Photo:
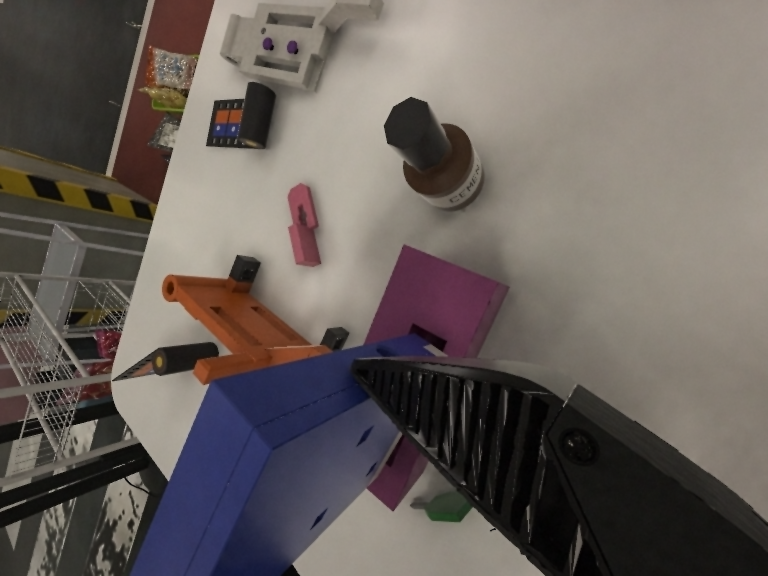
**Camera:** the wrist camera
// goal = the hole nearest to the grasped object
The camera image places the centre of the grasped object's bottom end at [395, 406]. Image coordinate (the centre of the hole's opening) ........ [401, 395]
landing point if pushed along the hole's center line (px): [402, 401]
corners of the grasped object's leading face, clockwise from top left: [414, 332], [448, 355], [377, 476], [350, 449]

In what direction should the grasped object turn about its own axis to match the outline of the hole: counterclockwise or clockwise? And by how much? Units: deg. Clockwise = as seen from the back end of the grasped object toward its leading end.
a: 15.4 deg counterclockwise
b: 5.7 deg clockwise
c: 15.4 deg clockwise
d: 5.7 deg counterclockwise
d

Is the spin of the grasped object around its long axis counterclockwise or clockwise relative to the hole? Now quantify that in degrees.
clockwise, 5.7 deg
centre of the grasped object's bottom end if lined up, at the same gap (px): [395, 399]
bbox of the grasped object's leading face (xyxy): [350, 332, 448, 476]

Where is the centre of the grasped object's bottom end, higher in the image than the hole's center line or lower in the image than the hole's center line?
lower
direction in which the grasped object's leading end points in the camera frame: [0.46, 0.04, 0.89]

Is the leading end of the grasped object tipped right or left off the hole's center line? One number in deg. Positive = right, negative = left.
-0.6

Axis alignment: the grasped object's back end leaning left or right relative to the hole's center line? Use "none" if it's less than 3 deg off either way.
none
